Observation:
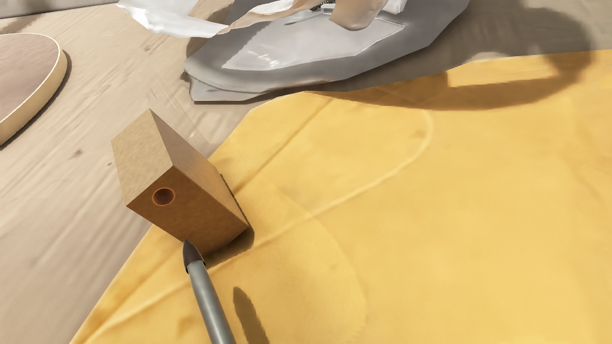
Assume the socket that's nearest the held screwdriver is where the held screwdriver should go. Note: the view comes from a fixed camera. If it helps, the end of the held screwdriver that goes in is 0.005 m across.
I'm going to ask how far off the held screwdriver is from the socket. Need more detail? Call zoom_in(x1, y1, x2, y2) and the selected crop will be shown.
zoom_in(80, 150, 250, 320)
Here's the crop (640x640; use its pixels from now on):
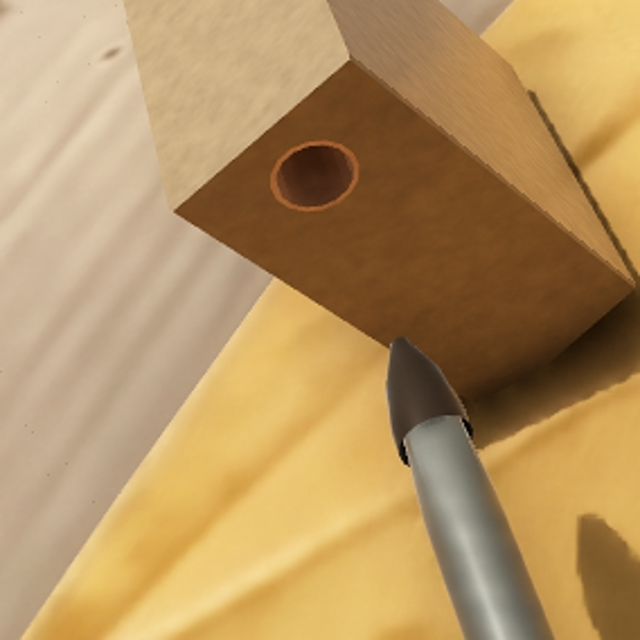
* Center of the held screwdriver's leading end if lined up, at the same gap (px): (352, 282)
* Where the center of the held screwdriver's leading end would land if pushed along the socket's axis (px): (360, 237)
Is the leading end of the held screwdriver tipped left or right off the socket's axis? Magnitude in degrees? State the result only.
0°
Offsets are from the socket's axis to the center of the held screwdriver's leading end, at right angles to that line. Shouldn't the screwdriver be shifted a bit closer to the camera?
Yes
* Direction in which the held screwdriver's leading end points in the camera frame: [-0.46, -0.55, 0.70]
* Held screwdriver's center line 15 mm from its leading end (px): (456, 495)
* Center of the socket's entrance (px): (315, 176)
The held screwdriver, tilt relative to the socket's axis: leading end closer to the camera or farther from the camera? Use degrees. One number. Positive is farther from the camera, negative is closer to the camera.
-3
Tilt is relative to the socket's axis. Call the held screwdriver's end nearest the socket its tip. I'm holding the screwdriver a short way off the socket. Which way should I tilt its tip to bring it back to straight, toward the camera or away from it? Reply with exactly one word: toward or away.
away
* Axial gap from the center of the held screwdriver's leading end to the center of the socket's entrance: 13.2 mm
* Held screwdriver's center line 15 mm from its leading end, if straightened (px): (452, 489)
